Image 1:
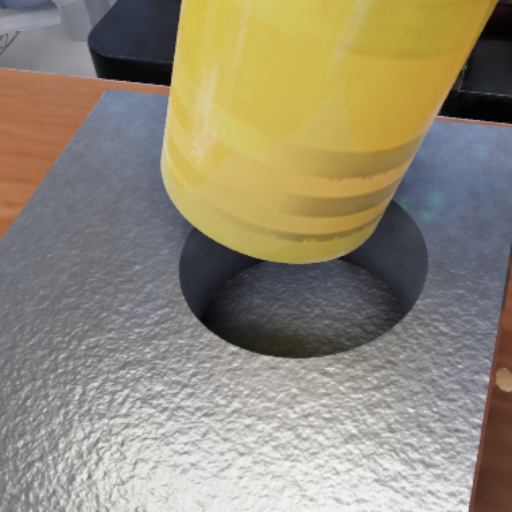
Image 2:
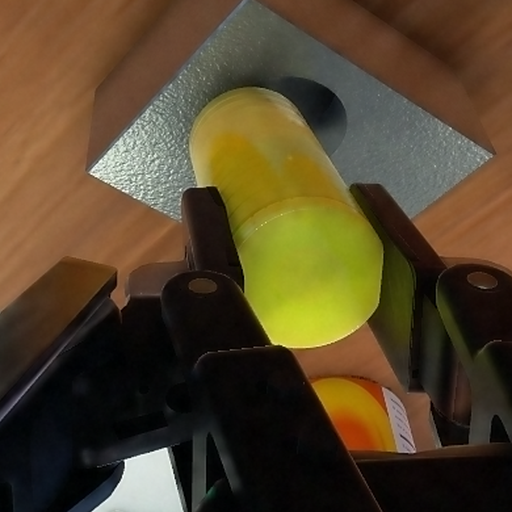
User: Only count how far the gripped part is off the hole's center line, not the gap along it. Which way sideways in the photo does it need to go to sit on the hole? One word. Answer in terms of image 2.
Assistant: right
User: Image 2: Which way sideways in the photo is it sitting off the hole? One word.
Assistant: left
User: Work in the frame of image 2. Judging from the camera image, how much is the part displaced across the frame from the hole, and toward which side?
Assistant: 9.1 mm toward the left
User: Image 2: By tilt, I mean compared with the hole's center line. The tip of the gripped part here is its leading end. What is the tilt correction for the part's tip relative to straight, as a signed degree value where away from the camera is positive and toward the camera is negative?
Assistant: -16°
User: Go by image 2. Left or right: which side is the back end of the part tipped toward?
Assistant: Right
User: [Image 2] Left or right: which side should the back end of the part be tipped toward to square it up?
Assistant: Left
